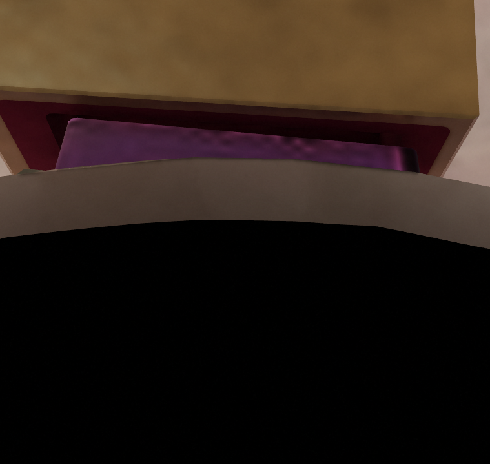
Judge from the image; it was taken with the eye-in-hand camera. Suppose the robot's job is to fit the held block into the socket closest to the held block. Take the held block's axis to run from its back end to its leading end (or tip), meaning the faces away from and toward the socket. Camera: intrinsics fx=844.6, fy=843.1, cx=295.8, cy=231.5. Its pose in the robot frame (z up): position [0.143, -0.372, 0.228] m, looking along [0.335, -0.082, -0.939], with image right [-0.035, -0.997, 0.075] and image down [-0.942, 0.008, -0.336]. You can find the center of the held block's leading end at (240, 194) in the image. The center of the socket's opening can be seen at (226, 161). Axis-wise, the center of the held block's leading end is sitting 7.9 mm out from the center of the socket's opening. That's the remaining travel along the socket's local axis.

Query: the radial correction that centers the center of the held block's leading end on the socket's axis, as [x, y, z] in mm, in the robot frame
[0.2, 3.1, -2.6]
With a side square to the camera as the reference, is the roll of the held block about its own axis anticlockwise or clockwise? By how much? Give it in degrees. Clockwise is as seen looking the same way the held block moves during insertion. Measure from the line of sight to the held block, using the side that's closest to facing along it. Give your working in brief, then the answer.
Across its leading end, its midline runs from (73, 180) to (401, 207)
Square to the camera, that would run from (73, 183) to (402, 205)
So it's rolled about 1° clockwise
=> 1 deg clockwise
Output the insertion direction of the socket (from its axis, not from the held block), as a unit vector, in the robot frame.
[1.00, -0.06, 0.00]
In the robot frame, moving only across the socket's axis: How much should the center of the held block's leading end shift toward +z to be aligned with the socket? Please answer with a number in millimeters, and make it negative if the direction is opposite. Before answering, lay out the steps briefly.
Move to the right ≈ -3.0 mm, along [-0.06, -1.00, -0.02]
Move further from the camera ≈ 2.6 mm, along [0.00, 0.02, -1.00]
z: -3.0 × -0.02 + 2.6 × -1.0 = -2.5 mm
=> -2.5
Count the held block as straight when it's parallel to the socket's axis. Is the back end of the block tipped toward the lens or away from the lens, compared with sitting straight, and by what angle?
Toward the lens, 23°
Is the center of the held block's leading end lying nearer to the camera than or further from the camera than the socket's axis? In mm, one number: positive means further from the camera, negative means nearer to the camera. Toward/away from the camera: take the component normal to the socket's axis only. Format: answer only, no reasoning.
-2.6
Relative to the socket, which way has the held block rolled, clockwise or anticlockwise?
Clockwise
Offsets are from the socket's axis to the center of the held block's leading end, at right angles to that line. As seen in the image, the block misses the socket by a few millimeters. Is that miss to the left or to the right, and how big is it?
To the right, 3.0 mm
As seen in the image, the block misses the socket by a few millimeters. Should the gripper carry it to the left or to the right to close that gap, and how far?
To the left, 3.0 mm
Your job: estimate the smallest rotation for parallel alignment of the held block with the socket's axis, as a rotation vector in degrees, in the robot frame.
[-2, -23, 0]
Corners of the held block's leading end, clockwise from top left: (67, 116), (419, 147), (385, 260), (79, 236)
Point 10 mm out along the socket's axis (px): (223, 208)
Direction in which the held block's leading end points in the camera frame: [0.00, -0.73, 0.68]
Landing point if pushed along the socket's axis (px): (242, 157)
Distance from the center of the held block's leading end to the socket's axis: 4.0 mm
